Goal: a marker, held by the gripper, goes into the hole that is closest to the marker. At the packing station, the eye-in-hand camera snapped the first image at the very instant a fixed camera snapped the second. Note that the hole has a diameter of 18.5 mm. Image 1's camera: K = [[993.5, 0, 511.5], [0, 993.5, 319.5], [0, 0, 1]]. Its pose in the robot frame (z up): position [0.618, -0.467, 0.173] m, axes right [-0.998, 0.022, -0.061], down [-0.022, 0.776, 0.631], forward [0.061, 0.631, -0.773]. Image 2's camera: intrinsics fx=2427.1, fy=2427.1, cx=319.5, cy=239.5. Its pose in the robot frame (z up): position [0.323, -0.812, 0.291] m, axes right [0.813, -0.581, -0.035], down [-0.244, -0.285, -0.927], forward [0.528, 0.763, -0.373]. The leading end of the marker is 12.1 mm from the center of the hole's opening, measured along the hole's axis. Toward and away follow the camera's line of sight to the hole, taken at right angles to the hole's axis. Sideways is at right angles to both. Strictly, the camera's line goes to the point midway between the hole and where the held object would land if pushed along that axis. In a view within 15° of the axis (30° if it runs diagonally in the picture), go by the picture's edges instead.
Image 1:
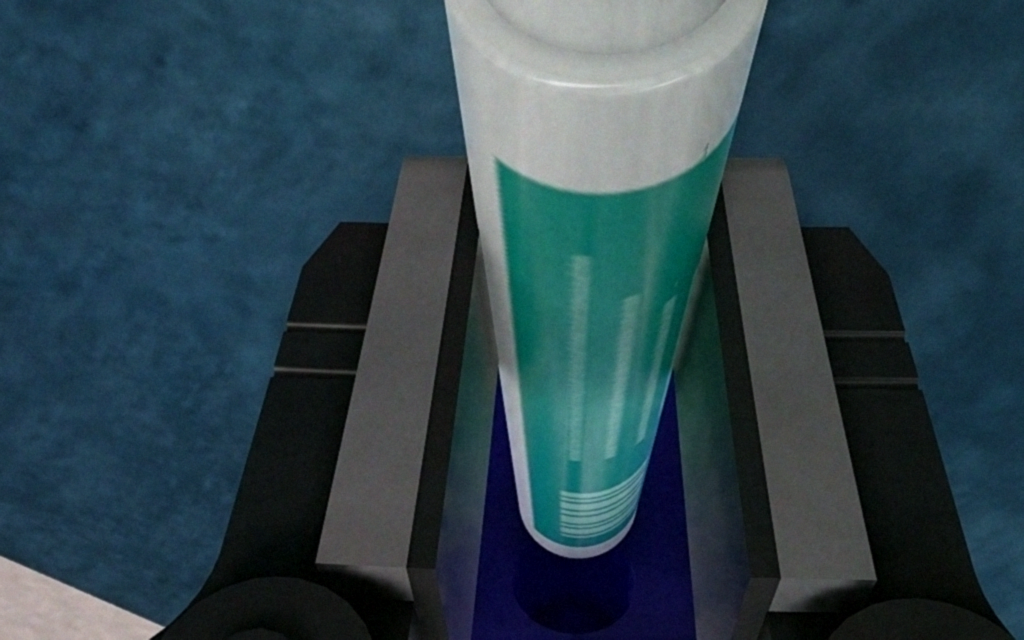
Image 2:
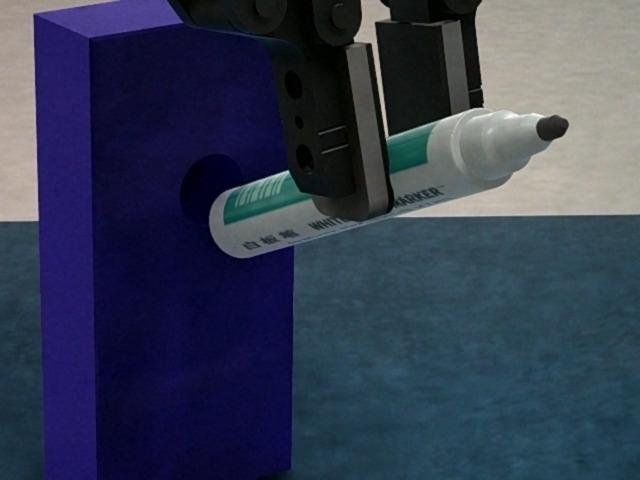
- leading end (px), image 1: [577, 500]
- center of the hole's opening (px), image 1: [573, 579]
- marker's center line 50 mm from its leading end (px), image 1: [584, 367]
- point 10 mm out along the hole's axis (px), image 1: [575, 536]
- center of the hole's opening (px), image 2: [211, 190]
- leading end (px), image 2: [239, 223]
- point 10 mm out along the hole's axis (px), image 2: [234, 201]
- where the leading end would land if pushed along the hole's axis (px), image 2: [212, 209]
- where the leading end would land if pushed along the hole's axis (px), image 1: [575, 552]
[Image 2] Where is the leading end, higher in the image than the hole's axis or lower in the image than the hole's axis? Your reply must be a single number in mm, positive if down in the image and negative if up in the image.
+4
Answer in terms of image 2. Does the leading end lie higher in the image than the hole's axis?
no
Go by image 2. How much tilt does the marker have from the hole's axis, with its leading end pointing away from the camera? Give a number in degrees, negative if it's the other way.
+16
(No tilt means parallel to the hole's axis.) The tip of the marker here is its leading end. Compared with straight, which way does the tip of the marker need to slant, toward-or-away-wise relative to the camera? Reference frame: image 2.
Toward the camera
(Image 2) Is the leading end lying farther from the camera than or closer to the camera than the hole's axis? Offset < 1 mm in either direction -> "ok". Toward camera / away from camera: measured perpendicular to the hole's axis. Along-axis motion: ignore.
farther
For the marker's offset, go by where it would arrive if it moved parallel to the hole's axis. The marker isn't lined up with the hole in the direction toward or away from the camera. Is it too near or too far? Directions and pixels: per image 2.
Too far
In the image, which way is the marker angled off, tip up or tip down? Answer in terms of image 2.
Tip down
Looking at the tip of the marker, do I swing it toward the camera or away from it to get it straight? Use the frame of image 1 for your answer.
Toward
